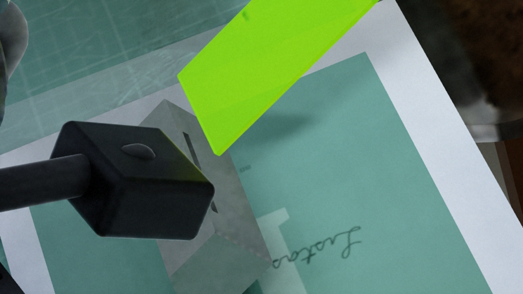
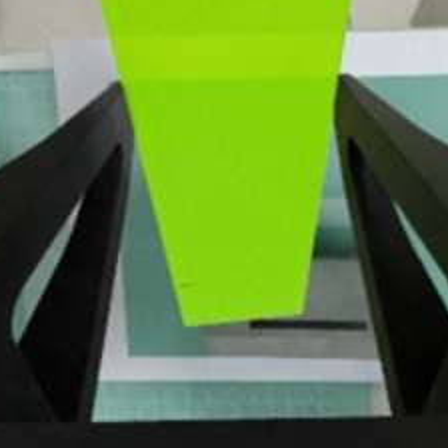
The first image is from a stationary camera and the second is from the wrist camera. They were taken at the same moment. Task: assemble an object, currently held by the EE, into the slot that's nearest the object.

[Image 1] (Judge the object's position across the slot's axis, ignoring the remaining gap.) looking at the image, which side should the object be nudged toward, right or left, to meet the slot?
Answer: right
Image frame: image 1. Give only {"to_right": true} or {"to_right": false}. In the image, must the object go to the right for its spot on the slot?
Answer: {"to_right": true}
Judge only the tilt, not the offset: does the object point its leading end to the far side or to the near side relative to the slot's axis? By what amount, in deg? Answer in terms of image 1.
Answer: Near side, 1°
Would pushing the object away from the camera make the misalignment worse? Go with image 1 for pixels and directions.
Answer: Yes
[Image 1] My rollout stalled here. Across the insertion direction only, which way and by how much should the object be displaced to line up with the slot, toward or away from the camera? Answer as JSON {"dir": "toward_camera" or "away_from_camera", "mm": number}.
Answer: {"dir": "toward_camera", "mm": 22}
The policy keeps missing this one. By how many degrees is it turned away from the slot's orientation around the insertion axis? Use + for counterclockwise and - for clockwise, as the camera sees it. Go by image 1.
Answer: 6°
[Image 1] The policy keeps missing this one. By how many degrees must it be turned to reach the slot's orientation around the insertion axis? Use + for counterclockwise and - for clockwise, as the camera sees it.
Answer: -6°
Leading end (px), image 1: (197, 115)
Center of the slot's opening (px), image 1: (199, 171)
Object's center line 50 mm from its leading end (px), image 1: (279, 33)
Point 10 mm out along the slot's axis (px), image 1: (216, 155)
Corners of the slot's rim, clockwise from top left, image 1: (182, 131), (188, 134), (218, 213), (212, 210)
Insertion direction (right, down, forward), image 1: [-0.67, 0.67, 0.33]
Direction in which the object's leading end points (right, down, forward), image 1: [-0.68, 0.66, 0.32]
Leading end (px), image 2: (243, 317)
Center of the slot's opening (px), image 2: (307, 324)
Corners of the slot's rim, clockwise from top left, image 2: (249, 319), (366, 321), (367, 330), (249, 328)
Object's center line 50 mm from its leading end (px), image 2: (241, 265)
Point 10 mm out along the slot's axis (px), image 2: (309, 316)
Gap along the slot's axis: 9 mm
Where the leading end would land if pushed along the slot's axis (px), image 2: (243, 323)
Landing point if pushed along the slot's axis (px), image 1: (183, 129)
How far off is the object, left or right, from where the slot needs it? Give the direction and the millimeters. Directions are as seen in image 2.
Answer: 27 mm left
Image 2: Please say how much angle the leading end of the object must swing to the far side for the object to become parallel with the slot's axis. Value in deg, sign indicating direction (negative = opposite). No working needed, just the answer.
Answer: +1
